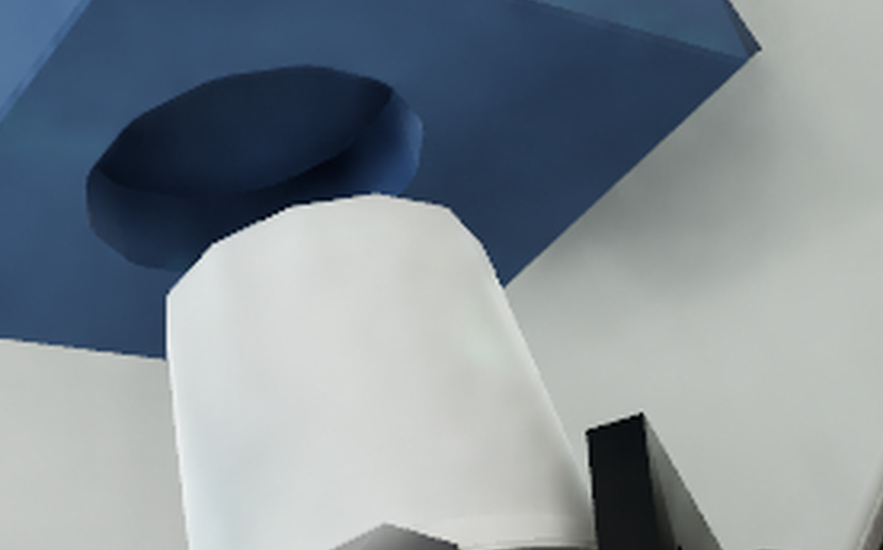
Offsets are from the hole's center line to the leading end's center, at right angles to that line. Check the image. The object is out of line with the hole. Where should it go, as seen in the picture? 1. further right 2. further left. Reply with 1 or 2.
2
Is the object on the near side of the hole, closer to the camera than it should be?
No
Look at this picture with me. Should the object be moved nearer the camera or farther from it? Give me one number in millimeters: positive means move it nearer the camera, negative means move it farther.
+6 mm
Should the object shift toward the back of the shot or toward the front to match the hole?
Toward the front
